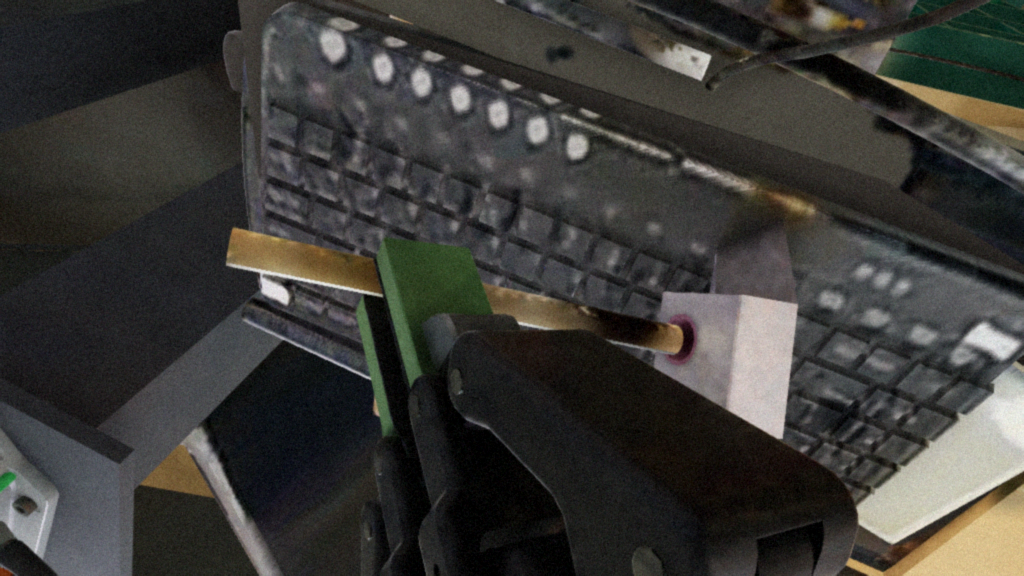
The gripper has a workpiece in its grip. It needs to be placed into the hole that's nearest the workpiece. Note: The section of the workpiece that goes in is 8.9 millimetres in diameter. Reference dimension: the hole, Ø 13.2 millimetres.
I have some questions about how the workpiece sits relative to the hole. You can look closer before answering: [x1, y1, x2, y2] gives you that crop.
[540, 240, 730, 430]
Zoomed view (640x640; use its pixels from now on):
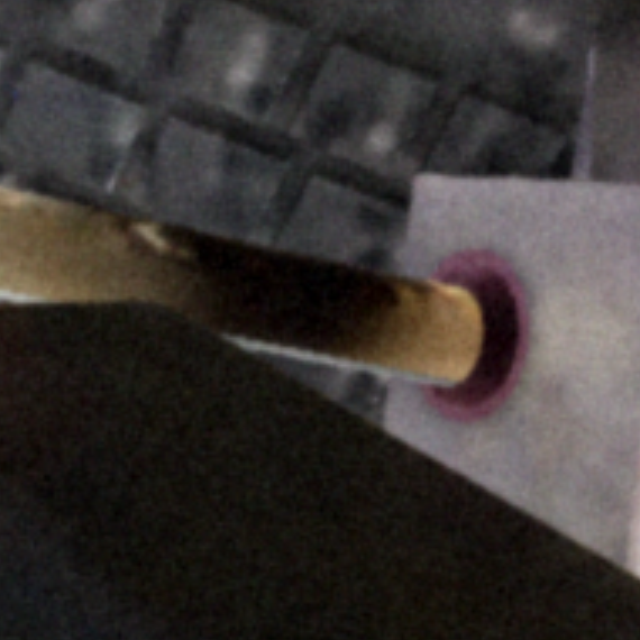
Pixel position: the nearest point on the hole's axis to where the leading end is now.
[432, 330]
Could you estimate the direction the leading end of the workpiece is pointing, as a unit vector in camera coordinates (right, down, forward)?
[0.91, 0.20, 0.36]
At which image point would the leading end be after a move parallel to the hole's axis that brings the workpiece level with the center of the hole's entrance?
[488, 342]
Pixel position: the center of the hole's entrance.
[468, 335]
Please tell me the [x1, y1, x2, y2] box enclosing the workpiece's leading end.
[422, 288, 484, 386]
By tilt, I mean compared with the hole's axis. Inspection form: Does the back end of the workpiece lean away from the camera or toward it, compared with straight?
The back end leans 3° away from the camera.
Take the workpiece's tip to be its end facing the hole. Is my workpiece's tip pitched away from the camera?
No.
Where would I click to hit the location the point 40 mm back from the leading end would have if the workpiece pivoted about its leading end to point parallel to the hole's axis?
[62, 288]
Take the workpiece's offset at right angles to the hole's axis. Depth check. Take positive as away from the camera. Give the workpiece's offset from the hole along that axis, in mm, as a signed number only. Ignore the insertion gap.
-2.9
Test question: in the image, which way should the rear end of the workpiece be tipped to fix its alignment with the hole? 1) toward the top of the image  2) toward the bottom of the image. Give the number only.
2
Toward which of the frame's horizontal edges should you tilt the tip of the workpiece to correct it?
Toward the top edge
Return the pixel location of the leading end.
[453, 337]
